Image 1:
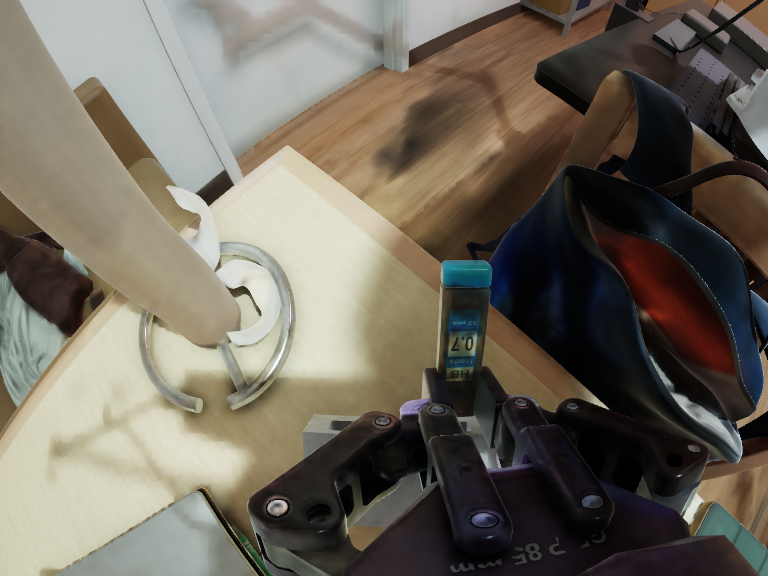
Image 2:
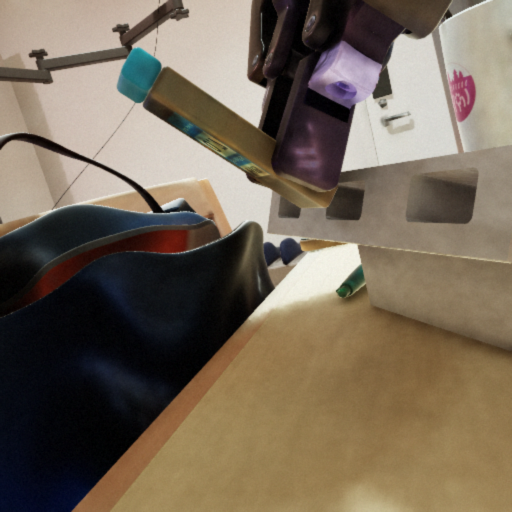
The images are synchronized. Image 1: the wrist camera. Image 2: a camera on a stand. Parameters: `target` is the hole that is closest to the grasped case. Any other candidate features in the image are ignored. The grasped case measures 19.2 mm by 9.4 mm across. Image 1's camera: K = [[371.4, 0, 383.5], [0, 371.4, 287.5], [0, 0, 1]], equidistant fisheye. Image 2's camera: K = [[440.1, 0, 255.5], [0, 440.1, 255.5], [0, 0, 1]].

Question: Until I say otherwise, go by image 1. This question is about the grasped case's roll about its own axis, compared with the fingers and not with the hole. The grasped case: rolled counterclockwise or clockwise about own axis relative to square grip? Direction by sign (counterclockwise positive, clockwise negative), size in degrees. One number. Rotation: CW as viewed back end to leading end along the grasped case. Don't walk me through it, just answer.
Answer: -0.8
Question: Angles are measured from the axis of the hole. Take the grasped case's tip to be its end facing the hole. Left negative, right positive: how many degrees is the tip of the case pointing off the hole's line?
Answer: -2.4°
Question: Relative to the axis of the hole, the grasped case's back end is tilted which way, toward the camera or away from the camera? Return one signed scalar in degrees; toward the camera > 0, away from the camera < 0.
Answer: 21.5
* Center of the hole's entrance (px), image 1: [446, 426]
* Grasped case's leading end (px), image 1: [453, 412]
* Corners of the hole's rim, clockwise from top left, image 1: [421, 422], [466, 421], [472, 431], [423, 432]
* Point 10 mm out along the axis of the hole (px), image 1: [447, 407]
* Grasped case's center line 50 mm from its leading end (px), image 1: [462, 319]
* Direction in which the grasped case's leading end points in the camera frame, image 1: [0.02, 0.93, 0.38]
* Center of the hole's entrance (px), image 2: [344, 201]
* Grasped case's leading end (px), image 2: [320, 197]
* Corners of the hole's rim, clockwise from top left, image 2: [329, 184], [366, 179], [360, 220], [325, 219]
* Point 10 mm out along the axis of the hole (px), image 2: [318, 196]
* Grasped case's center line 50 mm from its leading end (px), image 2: [196, 115]
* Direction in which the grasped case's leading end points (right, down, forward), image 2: [0.81, 0.45, 0.37]
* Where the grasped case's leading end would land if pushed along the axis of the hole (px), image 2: [339, 200]
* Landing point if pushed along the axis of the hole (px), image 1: [452, 426]
